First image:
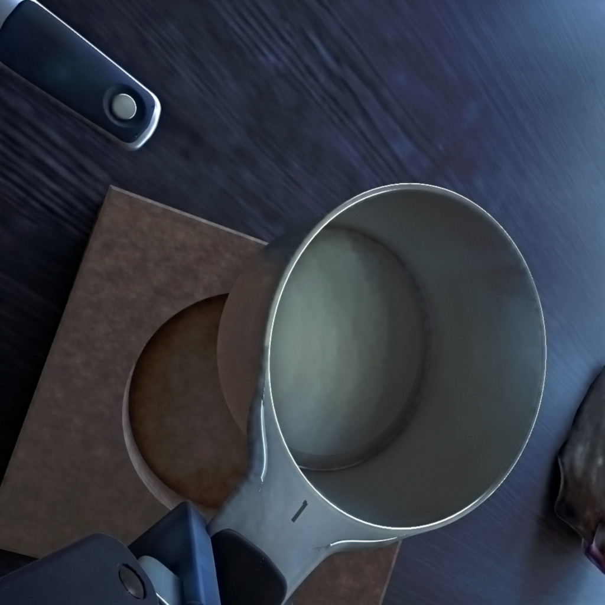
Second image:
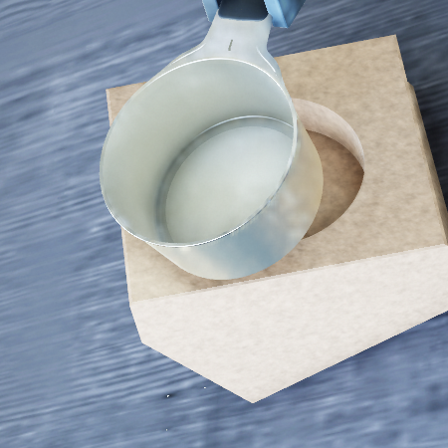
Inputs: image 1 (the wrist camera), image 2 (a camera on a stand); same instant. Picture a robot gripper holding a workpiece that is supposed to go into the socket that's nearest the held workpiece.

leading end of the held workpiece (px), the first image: (332, 347)
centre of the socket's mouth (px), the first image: (246, 411)
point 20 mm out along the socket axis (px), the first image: (252, 422)
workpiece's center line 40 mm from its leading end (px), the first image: (411, 355)
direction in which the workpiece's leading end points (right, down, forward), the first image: [-0.46, 0.01, 0.89]
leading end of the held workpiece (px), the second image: (238, 196)
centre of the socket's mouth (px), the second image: (271, 169)
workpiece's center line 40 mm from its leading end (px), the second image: (201, 154)
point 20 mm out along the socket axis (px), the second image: (266, 141)
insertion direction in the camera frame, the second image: [0.12, 0.61, 0.78]
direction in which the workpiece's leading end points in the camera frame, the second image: [0.36, 0.45, 0.81]
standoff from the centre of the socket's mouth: 25 mm
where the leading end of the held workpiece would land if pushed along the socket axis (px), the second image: (245, 230)
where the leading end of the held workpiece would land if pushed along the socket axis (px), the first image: (316, 342)
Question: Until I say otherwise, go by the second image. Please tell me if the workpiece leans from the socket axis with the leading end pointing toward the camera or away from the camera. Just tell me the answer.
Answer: away
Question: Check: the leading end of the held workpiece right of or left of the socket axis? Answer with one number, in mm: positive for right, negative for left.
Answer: -17
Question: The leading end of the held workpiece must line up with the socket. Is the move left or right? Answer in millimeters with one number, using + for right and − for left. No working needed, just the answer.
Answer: +17
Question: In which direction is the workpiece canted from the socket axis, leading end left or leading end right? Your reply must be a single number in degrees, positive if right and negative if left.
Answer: +16
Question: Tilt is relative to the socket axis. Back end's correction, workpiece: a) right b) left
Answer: a
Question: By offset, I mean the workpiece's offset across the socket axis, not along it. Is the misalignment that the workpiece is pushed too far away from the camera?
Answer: No
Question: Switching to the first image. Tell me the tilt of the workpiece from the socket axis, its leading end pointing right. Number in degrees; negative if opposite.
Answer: -17
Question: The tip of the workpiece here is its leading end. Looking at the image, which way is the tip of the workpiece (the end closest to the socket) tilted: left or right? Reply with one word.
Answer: left
